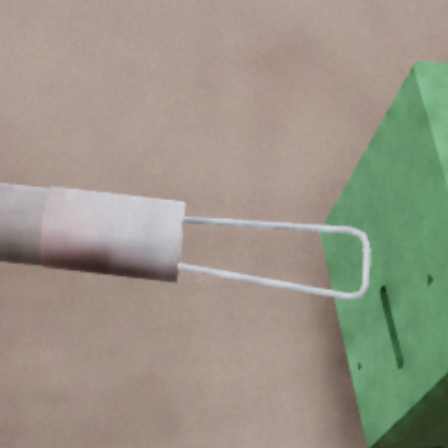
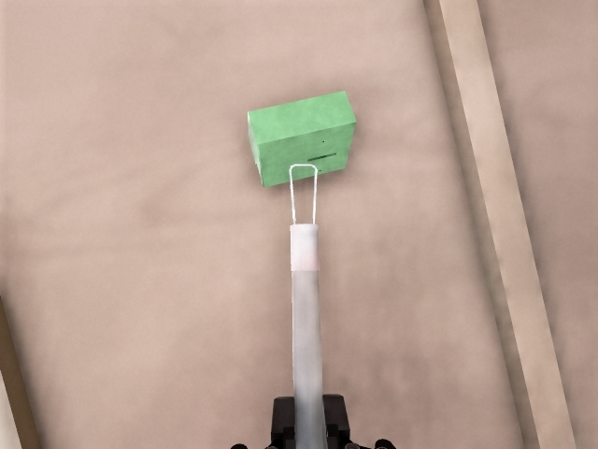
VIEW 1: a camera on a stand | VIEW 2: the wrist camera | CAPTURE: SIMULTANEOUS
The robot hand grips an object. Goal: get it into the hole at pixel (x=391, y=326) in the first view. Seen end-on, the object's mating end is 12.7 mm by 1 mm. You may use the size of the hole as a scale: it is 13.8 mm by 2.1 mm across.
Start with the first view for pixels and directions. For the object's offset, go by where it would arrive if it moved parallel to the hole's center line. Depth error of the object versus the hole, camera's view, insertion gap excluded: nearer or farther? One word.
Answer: farther
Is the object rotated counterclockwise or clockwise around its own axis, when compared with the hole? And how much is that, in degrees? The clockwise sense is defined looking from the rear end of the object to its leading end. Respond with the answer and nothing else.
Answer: Clockwise, 1 degree
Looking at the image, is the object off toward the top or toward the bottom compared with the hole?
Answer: It's off toward the top of the image.
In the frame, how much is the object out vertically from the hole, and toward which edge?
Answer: 9 mm, toward the top edge
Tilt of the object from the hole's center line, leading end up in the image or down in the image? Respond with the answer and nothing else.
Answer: Down
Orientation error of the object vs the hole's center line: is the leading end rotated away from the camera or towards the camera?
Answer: Towards
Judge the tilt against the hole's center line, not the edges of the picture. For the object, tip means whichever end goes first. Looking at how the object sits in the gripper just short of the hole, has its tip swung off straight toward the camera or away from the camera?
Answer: Its tip has swung 15° toward the camera.
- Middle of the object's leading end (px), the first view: [369, 265]
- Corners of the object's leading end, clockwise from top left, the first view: [371, 232], [369, 295], [368, 299], [370, 235]
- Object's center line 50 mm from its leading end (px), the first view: [37, 228]
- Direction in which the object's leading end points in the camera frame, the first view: [0.99, 0.10, 0.03]
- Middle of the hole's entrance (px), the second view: [321, 157]
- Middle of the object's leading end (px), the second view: [302, 163]
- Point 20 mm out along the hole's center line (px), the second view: [334, 195]
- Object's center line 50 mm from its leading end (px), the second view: [305, 275]
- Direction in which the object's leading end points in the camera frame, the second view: [-0.02, -0.98, 0.20]
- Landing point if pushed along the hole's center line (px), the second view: [301, 160]
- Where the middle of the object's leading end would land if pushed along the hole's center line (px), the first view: [382, 265]
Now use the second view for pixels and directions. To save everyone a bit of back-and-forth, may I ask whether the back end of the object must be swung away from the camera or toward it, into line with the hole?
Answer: Toward
